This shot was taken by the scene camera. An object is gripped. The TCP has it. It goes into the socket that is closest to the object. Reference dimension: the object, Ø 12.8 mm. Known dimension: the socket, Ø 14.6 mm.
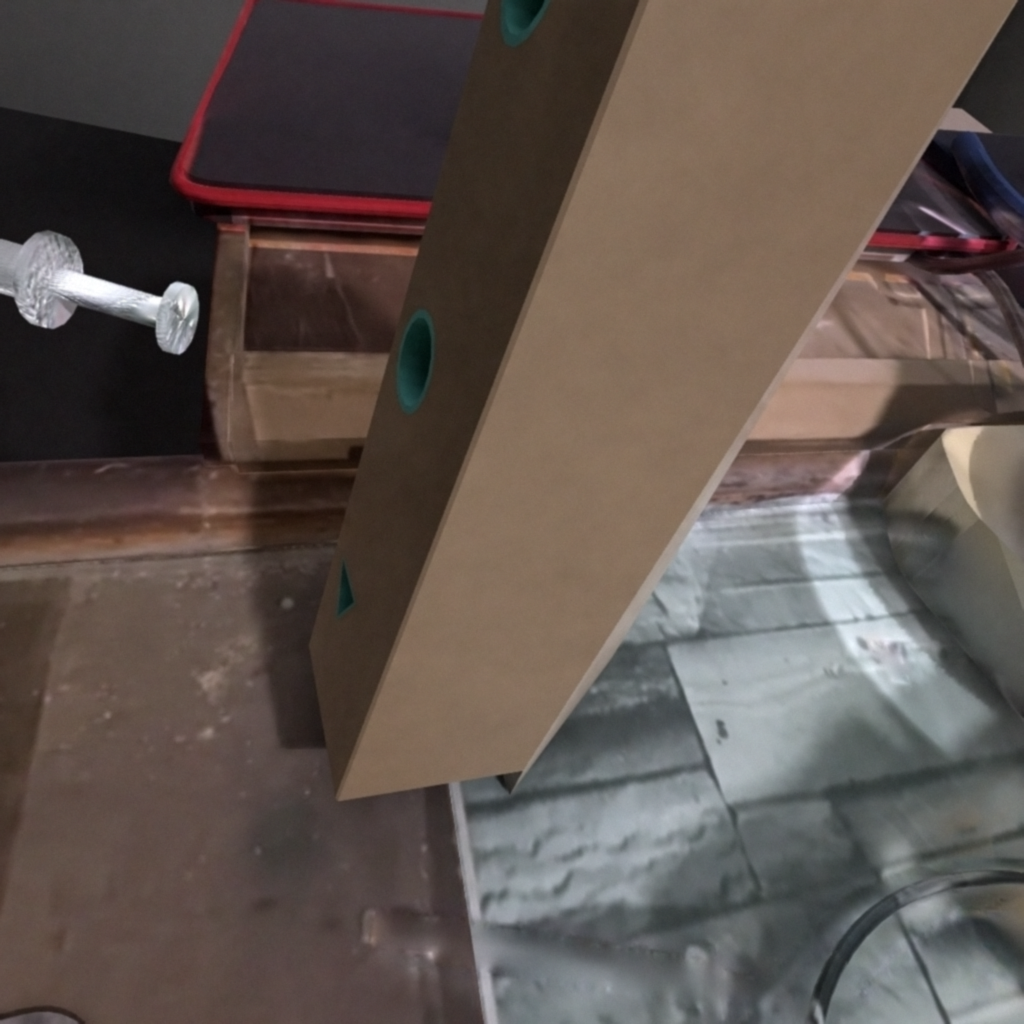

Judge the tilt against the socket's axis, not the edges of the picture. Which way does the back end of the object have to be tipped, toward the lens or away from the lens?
Toward the lens
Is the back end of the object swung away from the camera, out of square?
Yes
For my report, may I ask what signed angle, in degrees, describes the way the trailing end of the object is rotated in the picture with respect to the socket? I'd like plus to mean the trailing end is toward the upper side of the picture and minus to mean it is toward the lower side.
+6°
